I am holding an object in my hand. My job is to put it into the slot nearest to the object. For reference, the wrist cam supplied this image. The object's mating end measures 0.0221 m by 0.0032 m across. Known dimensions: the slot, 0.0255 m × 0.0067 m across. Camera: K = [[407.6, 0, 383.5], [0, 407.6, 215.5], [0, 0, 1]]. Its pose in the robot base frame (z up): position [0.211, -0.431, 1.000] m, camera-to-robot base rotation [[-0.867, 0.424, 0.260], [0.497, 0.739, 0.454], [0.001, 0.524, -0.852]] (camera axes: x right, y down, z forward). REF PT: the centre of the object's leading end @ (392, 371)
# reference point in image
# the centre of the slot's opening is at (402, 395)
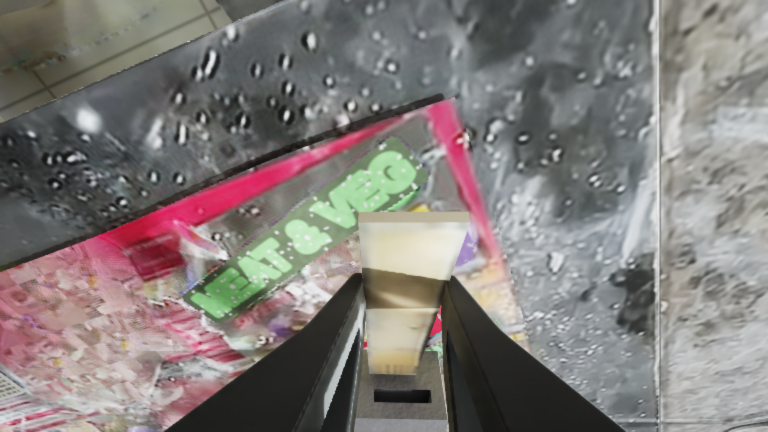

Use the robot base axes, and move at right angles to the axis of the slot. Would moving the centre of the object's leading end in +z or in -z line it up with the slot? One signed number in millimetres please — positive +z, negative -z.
11.5

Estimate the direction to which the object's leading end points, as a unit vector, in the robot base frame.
[0.46, 0.78, -0.42]

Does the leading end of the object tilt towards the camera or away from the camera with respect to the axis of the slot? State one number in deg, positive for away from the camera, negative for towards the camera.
25

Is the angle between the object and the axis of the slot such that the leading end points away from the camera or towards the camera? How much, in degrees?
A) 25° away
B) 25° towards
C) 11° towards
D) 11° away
A

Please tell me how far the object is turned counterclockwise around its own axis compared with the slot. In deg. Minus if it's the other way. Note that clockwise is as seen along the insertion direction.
-1

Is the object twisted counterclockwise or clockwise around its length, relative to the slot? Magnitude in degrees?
1° clockwise

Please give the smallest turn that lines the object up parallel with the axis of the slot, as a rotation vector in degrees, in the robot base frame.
[21, -13, -2]

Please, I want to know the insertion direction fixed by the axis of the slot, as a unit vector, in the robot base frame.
[0.53, 0.85, 0.00]

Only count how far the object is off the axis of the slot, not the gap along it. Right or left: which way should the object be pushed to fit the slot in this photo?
It should be pushed to the right.

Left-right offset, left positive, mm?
5.6 mm

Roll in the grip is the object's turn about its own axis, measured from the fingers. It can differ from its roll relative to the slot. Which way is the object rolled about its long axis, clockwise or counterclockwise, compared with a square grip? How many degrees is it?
1° counterclockwise

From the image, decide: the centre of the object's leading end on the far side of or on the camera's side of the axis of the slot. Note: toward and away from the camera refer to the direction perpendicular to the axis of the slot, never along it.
far side

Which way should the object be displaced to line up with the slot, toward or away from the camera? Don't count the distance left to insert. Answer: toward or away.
toward

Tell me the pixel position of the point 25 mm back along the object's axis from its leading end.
(394, 356)

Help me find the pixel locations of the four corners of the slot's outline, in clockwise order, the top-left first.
(374, 388), (430, 389), (431, 403), (373, 402)

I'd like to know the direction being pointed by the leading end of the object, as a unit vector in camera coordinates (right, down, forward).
[-0.01, 0.56, 0.83]

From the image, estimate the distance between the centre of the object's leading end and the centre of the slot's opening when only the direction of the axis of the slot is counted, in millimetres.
1.7

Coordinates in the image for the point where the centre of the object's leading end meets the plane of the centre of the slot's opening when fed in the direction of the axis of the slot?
(392, 373)

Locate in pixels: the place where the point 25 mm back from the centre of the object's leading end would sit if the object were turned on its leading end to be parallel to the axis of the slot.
(395, 333)

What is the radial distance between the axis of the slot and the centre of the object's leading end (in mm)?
12.3
